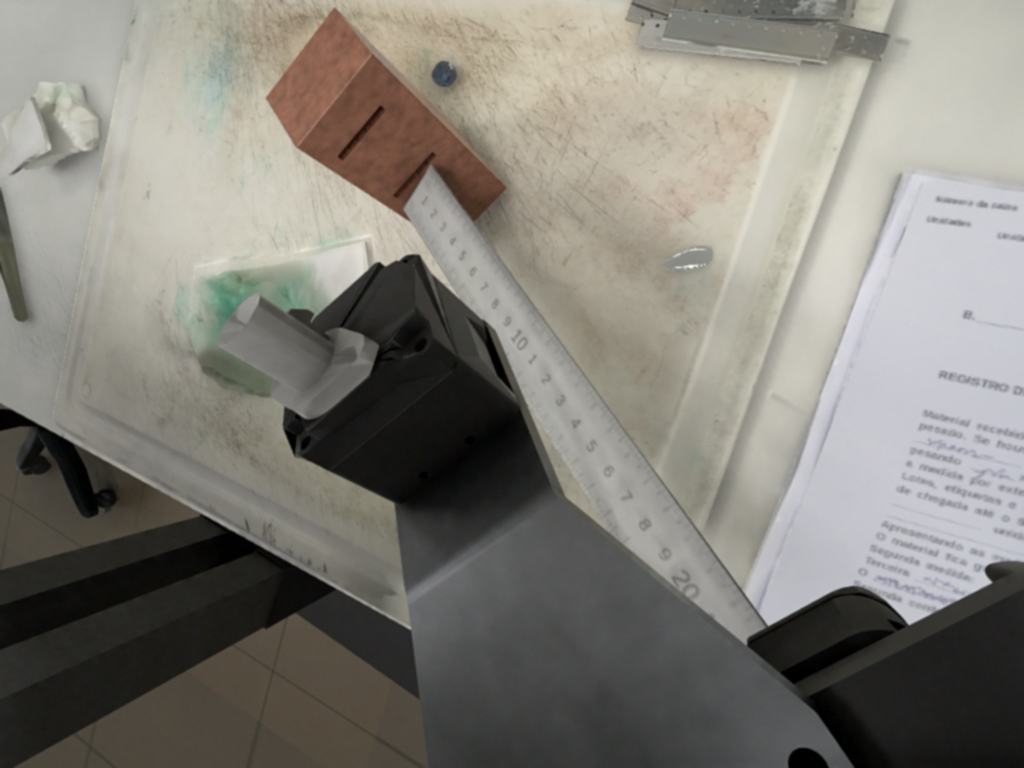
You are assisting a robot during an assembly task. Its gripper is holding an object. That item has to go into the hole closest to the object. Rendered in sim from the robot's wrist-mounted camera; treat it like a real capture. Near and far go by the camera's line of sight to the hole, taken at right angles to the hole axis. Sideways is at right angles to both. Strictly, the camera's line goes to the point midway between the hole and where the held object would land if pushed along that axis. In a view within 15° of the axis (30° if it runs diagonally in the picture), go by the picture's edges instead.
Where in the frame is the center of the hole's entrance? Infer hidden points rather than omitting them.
x=414, y=175

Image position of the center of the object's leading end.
x=417, y=187

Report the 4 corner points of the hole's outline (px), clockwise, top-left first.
x=432, y=151, x=436, y=155, x=397, y=198, x=392, y=195

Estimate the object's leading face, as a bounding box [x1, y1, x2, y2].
[402, 164, 432, 209]

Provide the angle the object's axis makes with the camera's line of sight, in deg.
39.9 deg

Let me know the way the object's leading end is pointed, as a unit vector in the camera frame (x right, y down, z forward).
[-0.47, -0.75, 0.47]

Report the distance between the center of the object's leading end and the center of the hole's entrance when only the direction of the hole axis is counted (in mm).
6.8 mm

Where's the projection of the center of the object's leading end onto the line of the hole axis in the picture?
x=421, y=184

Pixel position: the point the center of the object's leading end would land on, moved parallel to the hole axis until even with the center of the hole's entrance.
x=410, y=178

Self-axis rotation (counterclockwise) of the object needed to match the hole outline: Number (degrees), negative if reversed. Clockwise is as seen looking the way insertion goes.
-12.3

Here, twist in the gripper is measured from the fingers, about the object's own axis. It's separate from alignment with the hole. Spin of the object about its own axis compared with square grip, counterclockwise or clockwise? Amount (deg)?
counterclockwise, 15.4 deg

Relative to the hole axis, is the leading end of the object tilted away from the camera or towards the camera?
away

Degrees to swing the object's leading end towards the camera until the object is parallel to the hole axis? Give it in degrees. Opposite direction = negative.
4.8

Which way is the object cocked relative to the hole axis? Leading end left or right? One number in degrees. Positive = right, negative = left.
1.3

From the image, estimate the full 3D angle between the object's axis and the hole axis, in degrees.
5.0 deg
